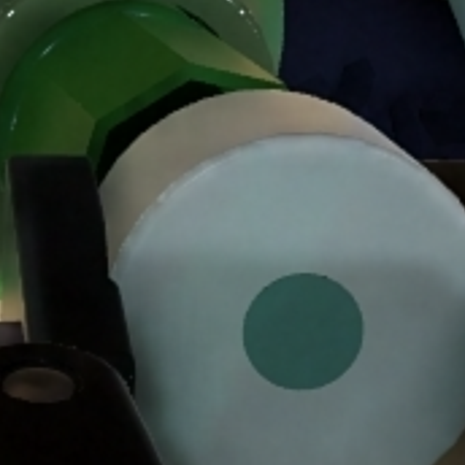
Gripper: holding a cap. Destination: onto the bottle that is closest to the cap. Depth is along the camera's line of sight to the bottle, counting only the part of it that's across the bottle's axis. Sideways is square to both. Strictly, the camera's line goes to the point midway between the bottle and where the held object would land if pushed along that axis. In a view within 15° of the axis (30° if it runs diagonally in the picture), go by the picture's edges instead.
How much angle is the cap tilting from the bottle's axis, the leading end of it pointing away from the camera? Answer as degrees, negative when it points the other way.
17
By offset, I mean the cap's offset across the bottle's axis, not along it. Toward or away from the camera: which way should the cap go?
Toward the camera
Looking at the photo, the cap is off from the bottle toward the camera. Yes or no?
No
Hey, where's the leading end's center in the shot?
(255, 263)
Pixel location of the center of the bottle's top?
(195, 195)
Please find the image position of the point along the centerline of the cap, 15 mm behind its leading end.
(288, 311)
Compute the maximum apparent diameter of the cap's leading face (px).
359
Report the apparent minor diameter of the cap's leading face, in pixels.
340
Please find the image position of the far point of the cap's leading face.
(379, 379)
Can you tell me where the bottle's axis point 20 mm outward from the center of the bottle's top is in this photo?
(295, 284)
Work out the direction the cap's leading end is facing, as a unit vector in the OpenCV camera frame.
[-0.01, -0.19, 0.98]
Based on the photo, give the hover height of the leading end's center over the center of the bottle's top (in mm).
9.8
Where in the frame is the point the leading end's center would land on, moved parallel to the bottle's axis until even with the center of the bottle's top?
(208, 220)
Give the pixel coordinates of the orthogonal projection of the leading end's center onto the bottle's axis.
(242, 236)
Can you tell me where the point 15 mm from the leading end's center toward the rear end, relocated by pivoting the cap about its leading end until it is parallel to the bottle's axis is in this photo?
(337, 337)
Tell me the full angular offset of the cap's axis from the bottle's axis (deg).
18
